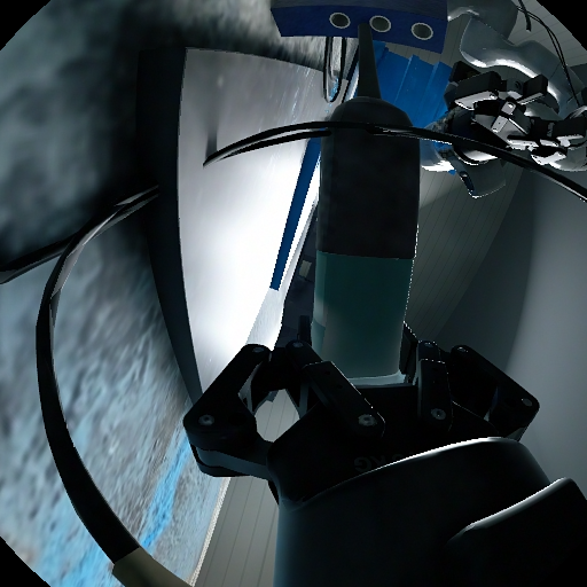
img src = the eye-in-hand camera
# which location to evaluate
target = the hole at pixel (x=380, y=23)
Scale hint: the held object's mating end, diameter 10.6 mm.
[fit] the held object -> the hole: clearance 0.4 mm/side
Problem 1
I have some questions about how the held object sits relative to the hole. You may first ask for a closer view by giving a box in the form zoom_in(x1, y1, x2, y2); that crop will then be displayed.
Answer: zoom_in(310, 0, 430, 120)
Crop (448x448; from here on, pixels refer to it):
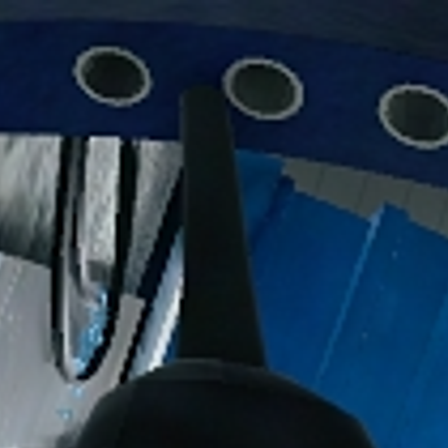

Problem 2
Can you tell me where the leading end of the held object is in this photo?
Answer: (203, 98)

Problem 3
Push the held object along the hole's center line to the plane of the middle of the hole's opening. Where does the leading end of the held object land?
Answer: (209, 85)

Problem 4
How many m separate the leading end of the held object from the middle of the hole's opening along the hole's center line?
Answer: 0.006 m

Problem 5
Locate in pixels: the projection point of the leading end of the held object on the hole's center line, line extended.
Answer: (258, 102)

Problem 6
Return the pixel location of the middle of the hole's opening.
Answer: (263, 89)

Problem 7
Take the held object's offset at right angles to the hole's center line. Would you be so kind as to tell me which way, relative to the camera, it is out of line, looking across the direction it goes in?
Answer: Away from the camera

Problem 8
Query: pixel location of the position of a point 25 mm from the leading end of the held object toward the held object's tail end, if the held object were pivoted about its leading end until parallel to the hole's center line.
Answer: (174, 164)

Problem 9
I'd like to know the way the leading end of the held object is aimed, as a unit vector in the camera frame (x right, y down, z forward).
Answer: [0.03, -0.96, -0.27]

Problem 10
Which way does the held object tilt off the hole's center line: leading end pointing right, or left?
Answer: left

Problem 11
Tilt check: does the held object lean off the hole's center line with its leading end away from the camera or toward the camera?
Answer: toward

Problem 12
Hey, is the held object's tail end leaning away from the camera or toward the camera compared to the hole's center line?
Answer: away

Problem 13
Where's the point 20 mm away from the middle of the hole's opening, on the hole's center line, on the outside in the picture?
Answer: (245, 138)
